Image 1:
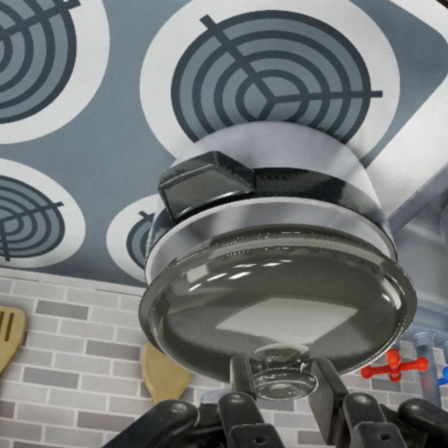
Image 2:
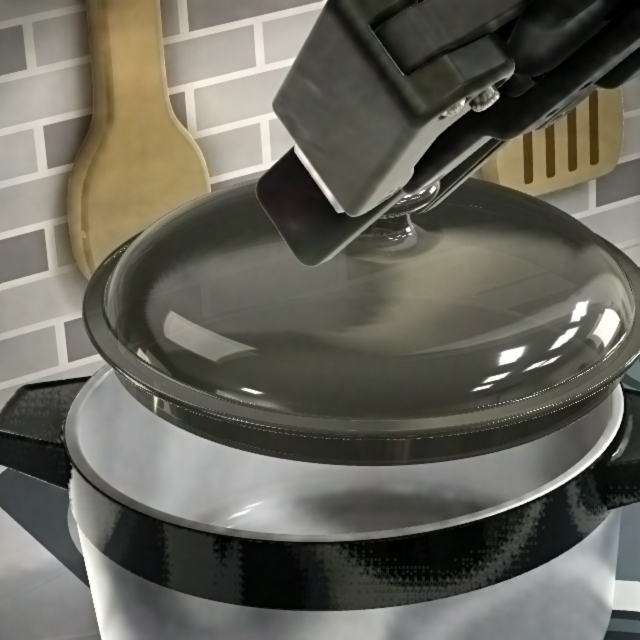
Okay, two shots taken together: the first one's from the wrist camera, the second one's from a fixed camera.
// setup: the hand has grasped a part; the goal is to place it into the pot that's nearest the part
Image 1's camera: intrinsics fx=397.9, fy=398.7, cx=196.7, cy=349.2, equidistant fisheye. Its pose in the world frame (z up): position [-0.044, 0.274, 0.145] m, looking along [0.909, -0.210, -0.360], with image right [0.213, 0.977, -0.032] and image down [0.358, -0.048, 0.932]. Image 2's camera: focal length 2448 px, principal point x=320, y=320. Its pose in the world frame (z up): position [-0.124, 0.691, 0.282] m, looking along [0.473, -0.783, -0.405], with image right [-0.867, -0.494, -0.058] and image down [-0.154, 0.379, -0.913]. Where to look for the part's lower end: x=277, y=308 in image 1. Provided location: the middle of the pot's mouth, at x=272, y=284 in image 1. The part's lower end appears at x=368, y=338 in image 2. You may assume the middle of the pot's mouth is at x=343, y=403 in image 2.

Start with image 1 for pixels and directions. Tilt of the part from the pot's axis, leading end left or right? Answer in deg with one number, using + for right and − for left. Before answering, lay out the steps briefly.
Leading end at x=277, y=308
30 mm back along its center line: x=281, y=370
If it were straight, that would be at x=280, y=372
The difference has a component of 0.7 px right
At about 2.36 px/mm, that's 0.7 / 2.36 = 0.3 mm
Its rear end leans asin(0.3 / 30) = 1° that way, so its leading end points left
So: -1
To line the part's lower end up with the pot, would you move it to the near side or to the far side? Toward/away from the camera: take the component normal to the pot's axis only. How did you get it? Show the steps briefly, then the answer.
Image 1: leading end at x=277, y=308, pot at x=272, y=284
Image 2: leading end at x=368, y=338, pot at x=343, y=403
Let g be the gap along the axis, d the offset away from image 1's camera, and s the offset to the right in image 1
s ≈ 1.9 mm
In image 1 it looks 11.2 mm out along the axis: 0.86 g + 0.51 d = 11.2
In image 2 it looks 6.2 mm across the axis (right is positive): -0.85 d - 0.52 s = 6.2
Solving: g = 18.0 mm, d = -8.5 mm
So: Far side
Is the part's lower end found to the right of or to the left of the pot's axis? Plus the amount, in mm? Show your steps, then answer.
Leading end at x=277, y=308, pot at x=272, y=284
Gap along the axis ≈ 18.0 mm
Pushed straight in, it lands at x=275, y=274
Its miss has a component of 3.9 px right
Scale that way ≈ 2.07 px/mm
Offset = 3.9 / 2.07 = 1.9 mm
So: 1.9 mm right
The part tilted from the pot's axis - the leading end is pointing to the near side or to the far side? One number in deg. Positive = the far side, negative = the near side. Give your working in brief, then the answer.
Leading end at x=277, y=308
30 mm back along its center line: x=281, y=370
If it were straight, that would be at x=280, y=372
The difference has a component of 1.6 px to the near side
At about 0.73 px/mm, that's 1.6 / 0.73 = 2.2 mm
Its rear end leans asin(2.2 / 30) = 4° that way, so its leading end points to the far side
So: +4
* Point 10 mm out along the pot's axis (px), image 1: x=273, y=302
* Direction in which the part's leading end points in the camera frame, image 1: [0.04, -0.90, 0.43]
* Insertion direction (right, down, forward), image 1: [0.03, -0.93, 0.36]
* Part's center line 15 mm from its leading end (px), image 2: x=368, y=276
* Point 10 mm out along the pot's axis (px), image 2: x=341, y=362
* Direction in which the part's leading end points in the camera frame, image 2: [0.00, 0.90, 0.45]
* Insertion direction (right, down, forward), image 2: [0.06, 0.91, 0.40]
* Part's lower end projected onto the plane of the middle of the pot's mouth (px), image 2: x=372, y=413
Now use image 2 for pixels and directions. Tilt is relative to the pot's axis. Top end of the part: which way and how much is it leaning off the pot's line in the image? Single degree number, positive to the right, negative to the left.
3°
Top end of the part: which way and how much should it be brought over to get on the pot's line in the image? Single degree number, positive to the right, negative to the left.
-3°
